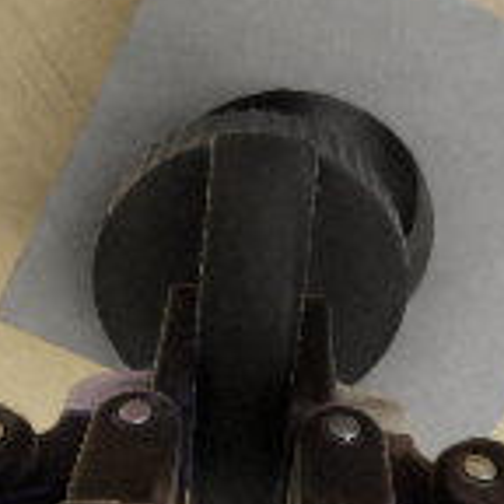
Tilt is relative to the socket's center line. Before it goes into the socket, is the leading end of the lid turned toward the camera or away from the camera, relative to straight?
toward
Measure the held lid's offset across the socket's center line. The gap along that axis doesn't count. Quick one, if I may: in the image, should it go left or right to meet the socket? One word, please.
right
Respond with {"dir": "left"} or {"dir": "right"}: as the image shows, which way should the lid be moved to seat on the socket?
{"dir": "right"}
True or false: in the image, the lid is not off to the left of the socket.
False
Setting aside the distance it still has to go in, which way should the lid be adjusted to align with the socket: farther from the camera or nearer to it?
Nearer
